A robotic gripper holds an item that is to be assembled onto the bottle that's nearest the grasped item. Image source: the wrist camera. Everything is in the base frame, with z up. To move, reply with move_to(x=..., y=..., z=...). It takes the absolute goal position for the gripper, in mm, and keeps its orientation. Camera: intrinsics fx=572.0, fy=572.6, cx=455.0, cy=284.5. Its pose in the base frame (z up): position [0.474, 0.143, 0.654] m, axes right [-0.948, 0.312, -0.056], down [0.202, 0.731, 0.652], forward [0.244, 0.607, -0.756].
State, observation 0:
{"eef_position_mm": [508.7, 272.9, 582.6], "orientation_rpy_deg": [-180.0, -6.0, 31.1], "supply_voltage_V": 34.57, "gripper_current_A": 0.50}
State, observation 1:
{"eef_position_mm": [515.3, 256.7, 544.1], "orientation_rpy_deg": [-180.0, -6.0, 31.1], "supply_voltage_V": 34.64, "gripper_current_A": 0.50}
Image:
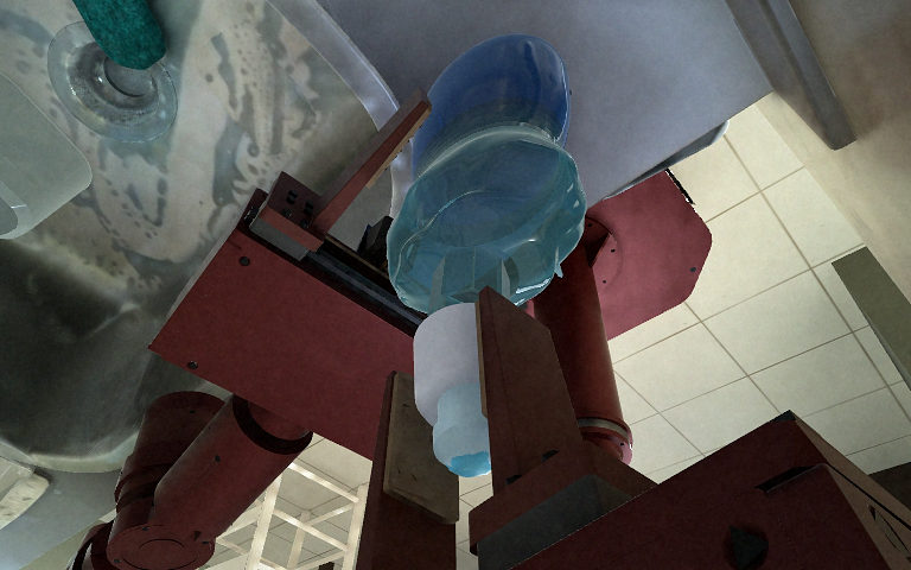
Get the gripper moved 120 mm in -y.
move_to(x=515.3, y=136.7, z=544.1)
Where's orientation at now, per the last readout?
[-180.0, -6.0, 31.1]
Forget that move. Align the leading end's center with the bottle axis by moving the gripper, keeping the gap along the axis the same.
move_to(x=515.4, y=258.3, z=544.1)
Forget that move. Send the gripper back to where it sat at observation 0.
move_to(x=508.7, y=272.9, z=582.6)
